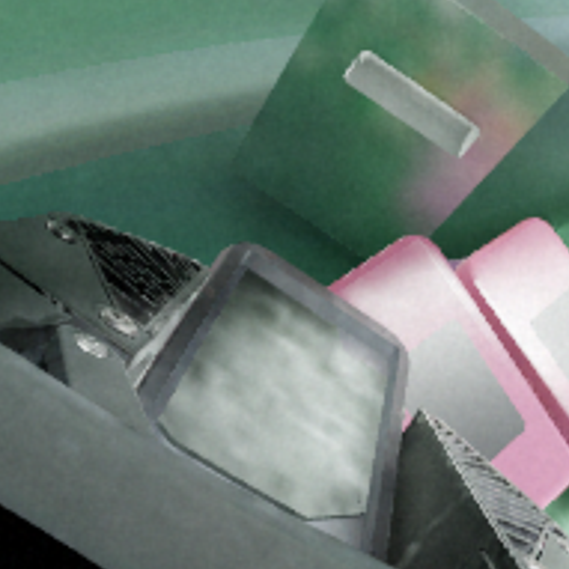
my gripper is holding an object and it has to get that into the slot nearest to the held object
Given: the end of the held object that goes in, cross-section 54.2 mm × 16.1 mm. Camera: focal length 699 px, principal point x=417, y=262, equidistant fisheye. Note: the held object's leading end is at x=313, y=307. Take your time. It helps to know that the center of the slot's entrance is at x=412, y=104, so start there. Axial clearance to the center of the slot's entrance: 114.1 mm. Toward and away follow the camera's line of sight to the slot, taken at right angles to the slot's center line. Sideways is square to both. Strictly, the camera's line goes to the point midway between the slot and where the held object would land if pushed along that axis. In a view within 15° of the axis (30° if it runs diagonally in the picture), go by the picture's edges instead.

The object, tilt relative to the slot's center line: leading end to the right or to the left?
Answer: Left
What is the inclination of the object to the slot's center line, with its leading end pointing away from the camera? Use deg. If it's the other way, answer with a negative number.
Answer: +17
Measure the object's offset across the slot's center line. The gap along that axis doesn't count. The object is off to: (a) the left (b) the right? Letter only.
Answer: b
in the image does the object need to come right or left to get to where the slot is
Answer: left
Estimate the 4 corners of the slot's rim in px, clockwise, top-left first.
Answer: x=363, y=47, x=483, y=131, x=458, y=159, x=341, y=79
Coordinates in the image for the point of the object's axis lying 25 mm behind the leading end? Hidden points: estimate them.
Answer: x=293, y=363
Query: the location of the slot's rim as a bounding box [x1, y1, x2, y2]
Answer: [341, 47, 483, 159]
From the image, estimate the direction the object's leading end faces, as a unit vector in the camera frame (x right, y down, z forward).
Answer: [0.06, -0.44, 0.90]
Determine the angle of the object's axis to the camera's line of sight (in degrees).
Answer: 32
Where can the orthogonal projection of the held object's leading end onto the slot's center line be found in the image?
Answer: x=304, y=308
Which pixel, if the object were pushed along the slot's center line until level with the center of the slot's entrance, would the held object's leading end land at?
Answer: x=419, y=103
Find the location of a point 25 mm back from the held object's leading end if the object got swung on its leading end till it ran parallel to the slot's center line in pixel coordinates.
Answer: x=277, y=380
